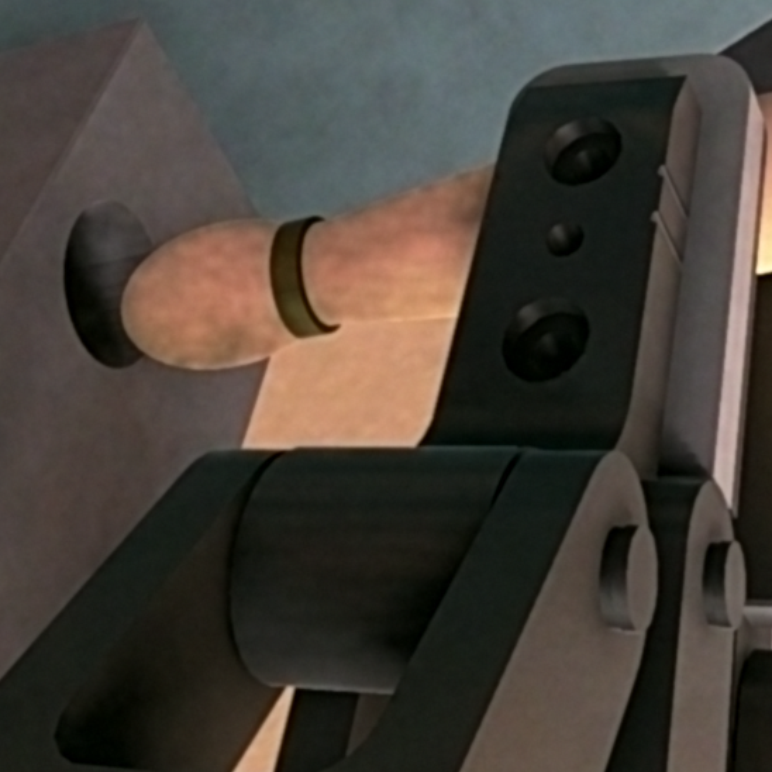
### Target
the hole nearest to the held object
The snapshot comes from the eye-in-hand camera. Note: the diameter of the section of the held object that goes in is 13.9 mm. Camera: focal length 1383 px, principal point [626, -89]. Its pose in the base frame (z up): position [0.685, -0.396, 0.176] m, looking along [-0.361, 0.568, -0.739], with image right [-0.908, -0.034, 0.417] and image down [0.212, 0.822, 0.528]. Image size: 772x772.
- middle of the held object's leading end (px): [130, 313]
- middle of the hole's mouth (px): [115, 282]
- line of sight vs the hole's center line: 57°
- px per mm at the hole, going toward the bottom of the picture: 10.2
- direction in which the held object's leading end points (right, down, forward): [-0.96, 0.23, 0.17]
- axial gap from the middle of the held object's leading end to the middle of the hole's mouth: 1.4 mm
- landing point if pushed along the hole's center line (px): [117, 316]
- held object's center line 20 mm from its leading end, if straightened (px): [315, 274]
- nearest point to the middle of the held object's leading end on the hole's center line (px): [127, 279]
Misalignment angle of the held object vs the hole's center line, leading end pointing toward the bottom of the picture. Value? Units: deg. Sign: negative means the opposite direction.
0
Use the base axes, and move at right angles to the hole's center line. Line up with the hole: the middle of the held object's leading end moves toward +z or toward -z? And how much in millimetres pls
2.6 mm -z
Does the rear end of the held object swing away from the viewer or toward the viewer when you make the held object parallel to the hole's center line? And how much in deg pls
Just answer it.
1° toward
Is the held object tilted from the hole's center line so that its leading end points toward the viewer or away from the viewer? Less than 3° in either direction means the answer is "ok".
ok
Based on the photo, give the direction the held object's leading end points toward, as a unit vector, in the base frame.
[0.86, 0.32, -0.40]
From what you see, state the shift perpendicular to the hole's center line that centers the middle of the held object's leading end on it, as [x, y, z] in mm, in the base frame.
[-0.4, -2.0, -2.6]
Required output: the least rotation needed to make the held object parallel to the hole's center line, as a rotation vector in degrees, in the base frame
[0, 0, 1]
